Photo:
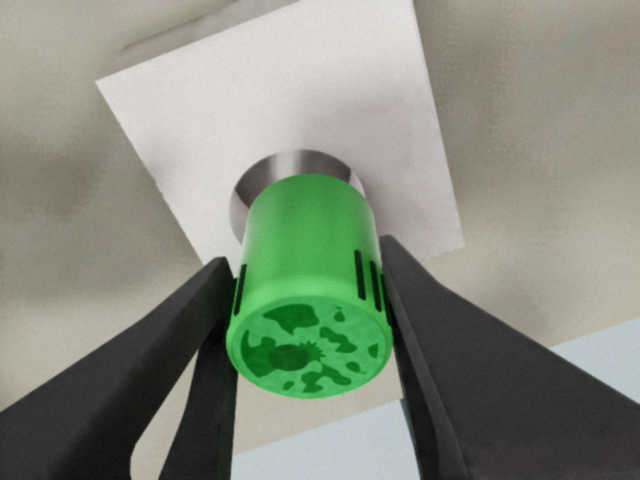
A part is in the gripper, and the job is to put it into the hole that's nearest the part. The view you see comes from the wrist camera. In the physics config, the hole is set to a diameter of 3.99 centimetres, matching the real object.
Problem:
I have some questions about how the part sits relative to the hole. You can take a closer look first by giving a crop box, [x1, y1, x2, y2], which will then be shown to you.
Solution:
[150, 50, 440, 340]
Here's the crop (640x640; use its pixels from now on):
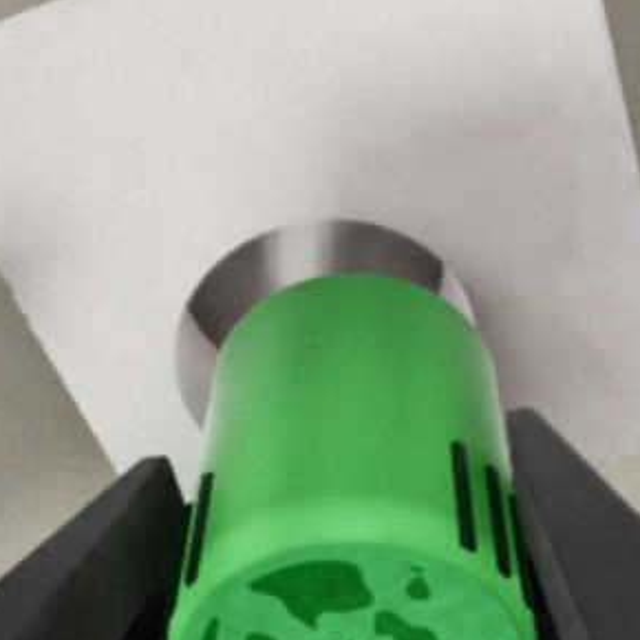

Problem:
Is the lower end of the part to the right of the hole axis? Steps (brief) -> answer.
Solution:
Leading end at [354, 392], hole at [327, 360]
Gap along the axis ≈ 4.2 mm
Pushed straight in, it lands at [351, 376]
Its miss has a component of 20.8 px right
Scale that way ≈ 7.56 px/mm
Offset = 20.8 / 7.56 = 2.8 mm
Answer: Yes

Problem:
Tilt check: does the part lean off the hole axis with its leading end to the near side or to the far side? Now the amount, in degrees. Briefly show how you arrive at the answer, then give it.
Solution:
Leading end at [354, 392]
30 mm back along its center line: [353, 556]
If it were straight, that would be at [382, 538]
The difference has a component of 14.6 px to the far side
At about 7.07 px/mm, that's 14.6 / 7.07 = 2.1 mm
Its rear end leans asin(2.1 / 30) = 4° that way, so its leading end points to the near side
Answer: Near side, 4°

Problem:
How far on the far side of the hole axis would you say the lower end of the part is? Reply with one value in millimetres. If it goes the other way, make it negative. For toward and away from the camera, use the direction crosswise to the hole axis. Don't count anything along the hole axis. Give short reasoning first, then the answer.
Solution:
Leading end at [354, 392], hole at [327, 360]
Gap along the axis ≈ 4.2 mm
Pushed straight in, it lands at [351, 376]
Its miss has a component of 20.1 px to the far side
Scale that way ≈ 6.48 px/mm
Offset = 20.1 / 6.48 = 3.1 mm
Answer: 3.1

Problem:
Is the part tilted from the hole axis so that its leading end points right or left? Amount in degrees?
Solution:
Right, 7°

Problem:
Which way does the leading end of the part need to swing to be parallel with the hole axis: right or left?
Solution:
Left

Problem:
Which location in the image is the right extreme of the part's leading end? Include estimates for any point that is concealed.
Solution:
[495, 378]

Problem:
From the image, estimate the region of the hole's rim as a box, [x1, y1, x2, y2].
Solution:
[174, 219, 477, 482]
